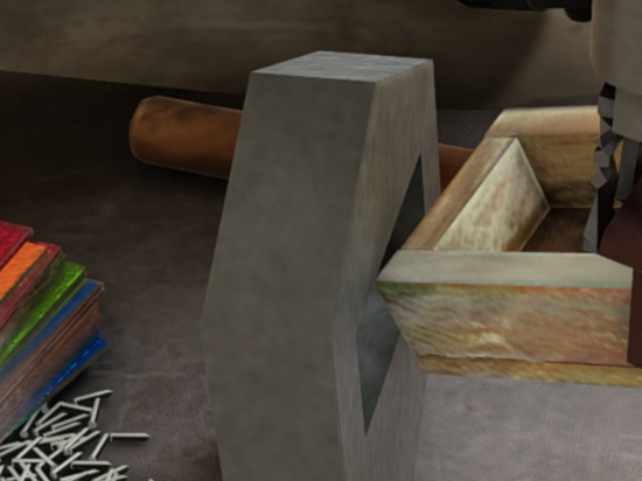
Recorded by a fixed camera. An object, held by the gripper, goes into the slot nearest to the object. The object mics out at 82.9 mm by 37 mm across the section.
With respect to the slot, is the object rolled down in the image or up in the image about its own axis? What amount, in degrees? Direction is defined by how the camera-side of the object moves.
down, 2.5 degrees
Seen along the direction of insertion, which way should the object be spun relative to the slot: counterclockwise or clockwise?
It should be spun clockwise.
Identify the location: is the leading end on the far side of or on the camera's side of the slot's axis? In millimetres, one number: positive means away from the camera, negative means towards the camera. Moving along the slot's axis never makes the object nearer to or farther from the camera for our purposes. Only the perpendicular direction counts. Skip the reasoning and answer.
+6.5
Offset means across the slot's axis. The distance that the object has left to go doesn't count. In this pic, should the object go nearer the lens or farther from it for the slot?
Nearer
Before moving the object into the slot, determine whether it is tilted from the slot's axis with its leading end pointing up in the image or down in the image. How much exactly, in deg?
down, 3.4 degrees
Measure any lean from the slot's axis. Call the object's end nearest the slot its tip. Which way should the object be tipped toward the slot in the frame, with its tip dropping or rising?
rising
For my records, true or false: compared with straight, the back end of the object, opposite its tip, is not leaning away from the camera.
True
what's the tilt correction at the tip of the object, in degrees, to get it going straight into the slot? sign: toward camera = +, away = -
+27.3°
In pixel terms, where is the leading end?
(463, 238)
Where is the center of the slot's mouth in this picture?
(393, 291)
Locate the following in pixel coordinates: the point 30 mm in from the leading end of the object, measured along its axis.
(544, 239)
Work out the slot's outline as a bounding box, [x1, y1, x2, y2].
[355, 151, 427, 438]
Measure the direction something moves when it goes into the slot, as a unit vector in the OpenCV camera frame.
[-0.96, -0.10, 0.26]
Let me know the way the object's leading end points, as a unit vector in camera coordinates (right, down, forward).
[-0.74, -0.04, 0.67]
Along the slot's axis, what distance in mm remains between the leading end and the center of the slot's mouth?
18.6 mm
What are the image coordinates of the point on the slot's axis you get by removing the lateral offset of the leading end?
(453, 297)
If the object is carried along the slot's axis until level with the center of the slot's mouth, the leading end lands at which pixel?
(404, 232)
